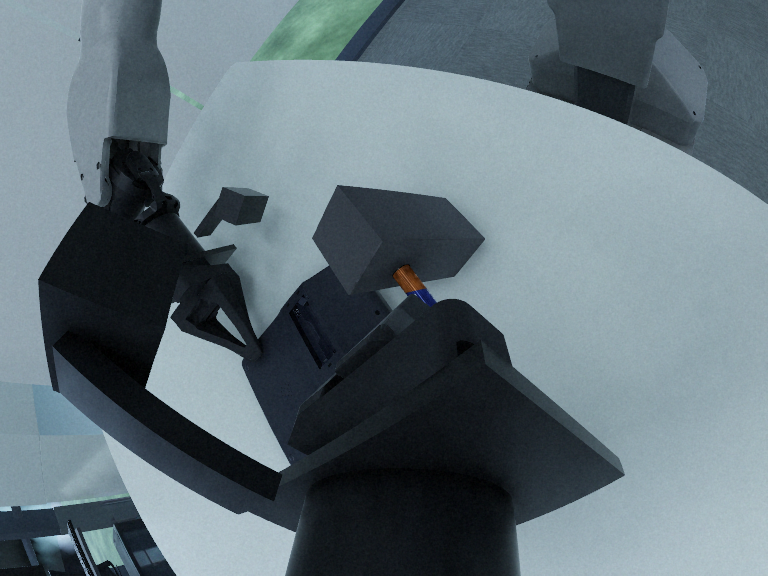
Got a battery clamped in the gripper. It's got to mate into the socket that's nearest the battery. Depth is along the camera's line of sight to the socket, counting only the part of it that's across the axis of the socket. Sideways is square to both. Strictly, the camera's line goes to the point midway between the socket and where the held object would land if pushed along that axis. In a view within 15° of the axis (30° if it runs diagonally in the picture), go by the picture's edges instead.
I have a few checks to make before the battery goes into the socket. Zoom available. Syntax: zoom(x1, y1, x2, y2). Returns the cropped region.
zoom(350, 230, 450, 330)
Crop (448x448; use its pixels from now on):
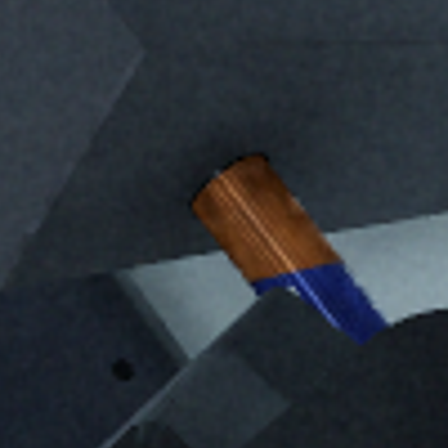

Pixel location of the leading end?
(220, 174)

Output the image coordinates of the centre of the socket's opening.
(229, 187)

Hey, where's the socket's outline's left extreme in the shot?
(191, 216)

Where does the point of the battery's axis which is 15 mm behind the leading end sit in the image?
(298, 275)

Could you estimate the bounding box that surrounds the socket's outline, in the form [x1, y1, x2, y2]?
[189, 153, 269, 220]

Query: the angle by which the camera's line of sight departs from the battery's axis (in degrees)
75°

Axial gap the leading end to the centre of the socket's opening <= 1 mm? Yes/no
yes

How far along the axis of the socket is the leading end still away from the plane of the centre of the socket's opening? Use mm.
0.5 mm

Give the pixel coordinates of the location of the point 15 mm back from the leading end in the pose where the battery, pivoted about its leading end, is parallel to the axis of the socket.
(295, 270)

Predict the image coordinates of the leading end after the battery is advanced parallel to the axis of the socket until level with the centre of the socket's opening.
(218, 171)

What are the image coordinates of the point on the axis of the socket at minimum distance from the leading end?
(232, 190)

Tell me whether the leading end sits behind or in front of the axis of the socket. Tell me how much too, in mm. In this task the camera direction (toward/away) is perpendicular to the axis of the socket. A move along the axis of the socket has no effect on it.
in front, 5.3 mm

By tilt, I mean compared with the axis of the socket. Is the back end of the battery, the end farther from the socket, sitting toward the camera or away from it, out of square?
Away from it

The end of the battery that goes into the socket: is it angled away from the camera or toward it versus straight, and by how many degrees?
Toward the camera, 10°
